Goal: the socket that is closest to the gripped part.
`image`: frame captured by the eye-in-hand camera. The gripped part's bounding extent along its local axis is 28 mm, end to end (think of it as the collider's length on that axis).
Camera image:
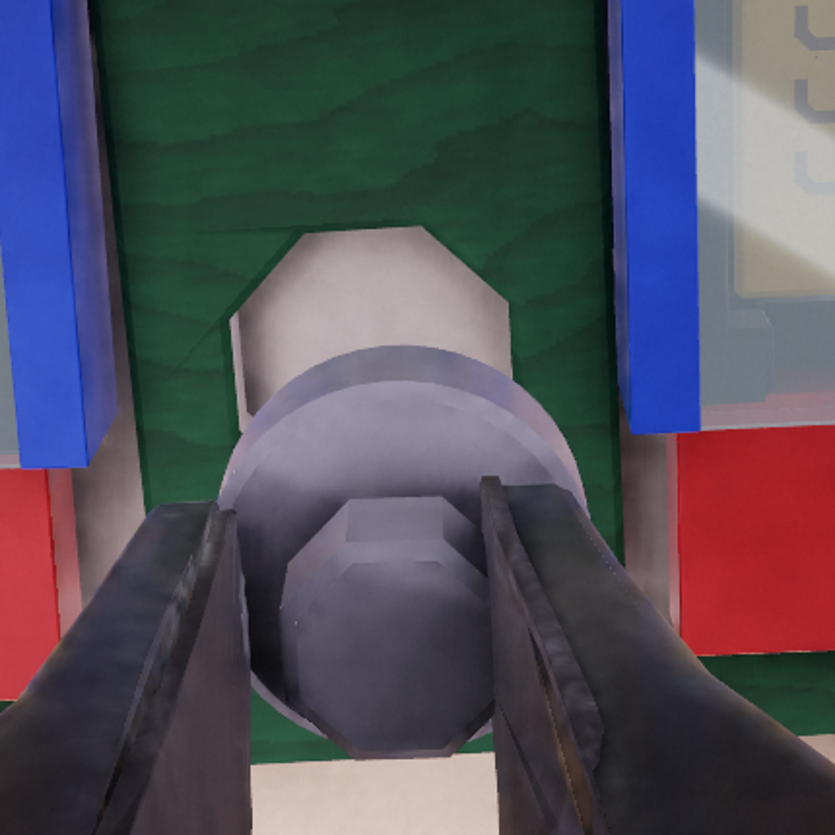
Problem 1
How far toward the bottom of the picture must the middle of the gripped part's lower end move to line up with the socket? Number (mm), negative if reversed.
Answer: 8.1
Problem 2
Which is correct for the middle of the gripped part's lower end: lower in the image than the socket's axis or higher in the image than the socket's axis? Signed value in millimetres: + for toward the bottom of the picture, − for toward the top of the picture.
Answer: -8.1
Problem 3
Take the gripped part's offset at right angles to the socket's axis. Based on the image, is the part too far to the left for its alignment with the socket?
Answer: No
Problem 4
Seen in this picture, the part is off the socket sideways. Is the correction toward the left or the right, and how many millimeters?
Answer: Toward the left, 5.1 mm
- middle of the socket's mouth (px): (371,369)
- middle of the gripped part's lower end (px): (402,520)
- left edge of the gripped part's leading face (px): (219,520)
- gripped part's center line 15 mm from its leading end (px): (400,588)
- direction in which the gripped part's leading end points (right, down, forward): [0.01, -0.31, 0.95]
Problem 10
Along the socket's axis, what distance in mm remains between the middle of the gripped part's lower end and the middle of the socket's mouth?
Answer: Hard to tell from nearly end-on: about 61 to 86 mm. A look from the side would settle it.
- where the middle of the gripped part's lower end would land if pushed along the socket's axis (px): (420,293)
